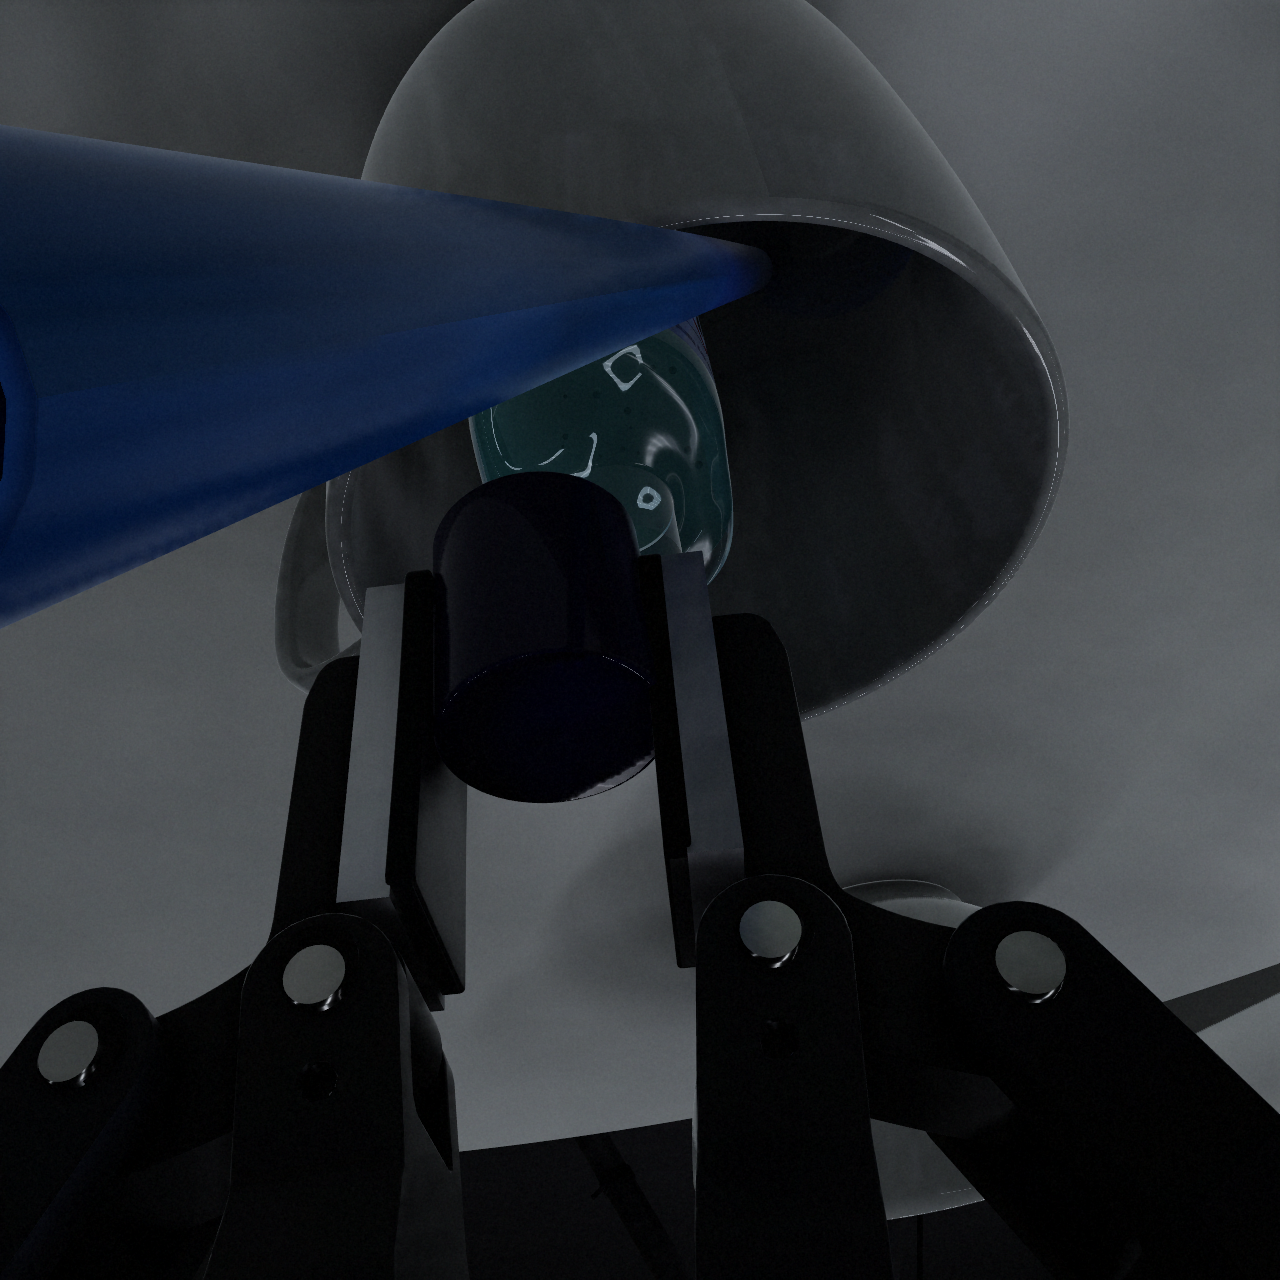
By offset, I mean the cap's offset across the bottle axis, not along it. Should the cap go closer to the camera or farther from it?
Farther
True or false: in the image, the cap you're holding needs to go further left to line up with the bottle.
False
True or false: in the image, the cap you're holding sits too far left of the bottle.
True
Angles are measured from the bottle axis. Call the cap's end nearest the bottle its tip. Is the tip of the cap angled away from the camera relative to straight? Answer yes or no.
yes
